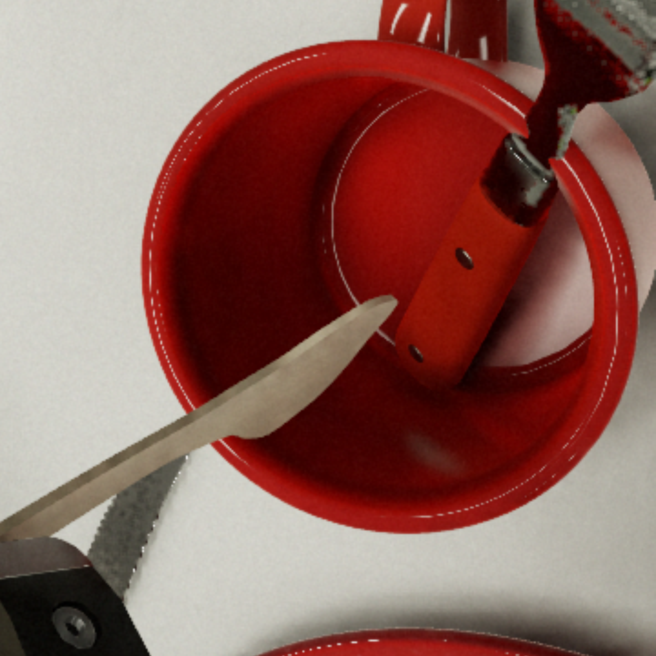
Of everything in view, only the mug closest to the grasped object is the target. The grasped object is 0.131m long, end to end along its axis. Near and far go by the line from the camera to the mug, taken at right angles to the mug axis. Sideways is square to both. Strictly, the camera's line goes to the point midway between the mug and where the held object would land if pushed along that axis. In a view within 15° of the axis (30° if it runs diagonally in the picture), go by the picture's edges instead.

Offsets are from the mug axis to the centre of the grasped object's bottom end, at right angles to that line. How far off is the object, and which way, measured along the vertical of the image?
6.9 mm toward the bottom
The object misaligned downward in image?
Yes
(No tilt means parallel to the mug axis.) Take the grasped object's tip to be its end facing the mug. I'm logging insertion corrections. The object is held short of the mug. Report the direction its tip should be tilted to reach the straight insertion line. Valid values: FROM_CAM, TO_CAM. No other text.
FROM_CAM
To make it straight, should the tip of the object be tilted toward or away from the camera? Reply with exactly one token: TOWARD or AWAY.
AWAY
